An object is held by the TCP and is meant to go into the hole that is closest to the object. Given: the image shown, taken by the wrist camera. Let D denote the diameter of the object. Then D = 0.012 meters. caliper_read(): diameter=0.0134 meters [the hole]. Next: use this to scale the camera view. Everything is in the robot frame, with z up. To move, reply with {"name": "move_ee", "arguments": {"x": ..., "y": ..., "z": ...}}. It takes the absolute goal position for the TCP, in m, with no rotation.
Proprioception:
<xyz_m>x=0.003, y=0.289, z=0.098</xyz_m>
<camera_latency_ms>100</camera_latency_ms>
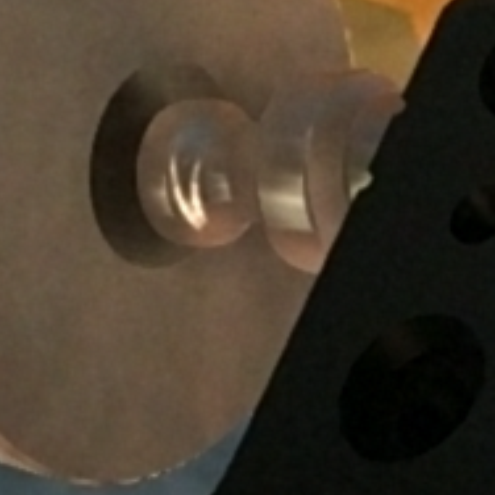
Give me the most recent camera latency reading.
100 ms

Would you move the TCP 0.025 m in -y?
{"name": "move_ee", "arguments": {"x": 0.003, "y": 0.264, "z": 0.098}}
